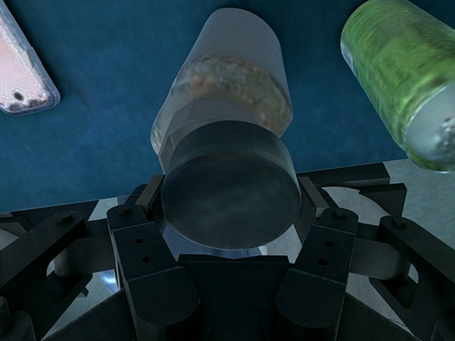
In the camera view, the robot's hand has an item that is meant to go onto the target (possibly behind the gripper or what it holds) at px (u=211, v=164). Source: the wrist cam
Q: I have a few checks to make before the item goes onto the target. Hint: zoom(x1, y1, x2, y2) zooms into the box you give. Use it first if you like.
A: zoom(90, 50, 350, 310)
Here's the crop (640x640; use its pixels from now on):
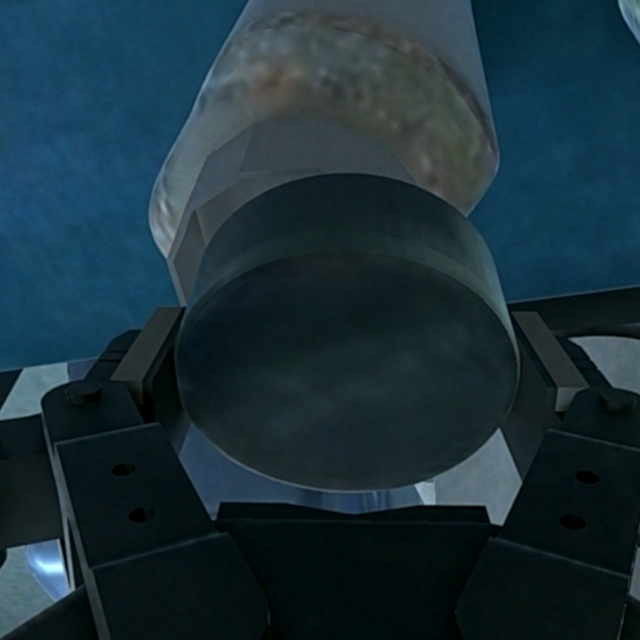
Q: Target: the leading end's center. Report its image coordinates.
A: (347, 304)
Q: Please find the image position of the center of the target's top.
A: (298, 282)
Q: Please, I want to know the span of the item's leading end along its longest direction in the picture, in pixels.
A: 302 px
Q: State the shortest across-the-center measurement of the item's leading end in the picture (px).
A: 234 px
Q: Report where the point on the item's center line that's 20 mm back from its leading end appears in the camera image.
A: (347, 373)
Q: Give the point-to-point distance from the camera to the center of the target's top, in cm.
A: 16.1 cm
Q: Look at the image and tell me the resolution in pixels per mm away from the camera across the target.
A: 3.7
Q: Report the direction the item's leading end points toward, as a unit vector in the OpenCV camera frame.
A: [0.01, -0.63, 0.78]
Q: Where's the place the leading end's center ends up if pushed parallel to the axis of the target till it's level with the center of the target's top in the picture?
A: (349, 285)
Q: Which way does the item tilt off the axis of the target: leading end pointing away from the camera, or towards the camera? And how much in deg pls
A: away, 1°
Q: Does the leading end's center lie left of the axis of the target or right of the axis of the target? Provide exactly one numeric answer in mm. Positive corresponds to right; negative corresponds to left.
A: 10.7
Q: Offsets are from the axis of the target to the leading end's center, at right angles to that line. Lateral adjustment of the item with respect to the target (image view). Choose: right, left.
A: Left
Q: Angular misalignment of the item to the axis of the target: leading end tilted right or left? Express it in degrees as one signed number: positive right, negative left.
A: -4
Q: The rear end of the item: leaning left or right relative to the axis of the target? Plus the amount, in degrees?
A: right, 4°
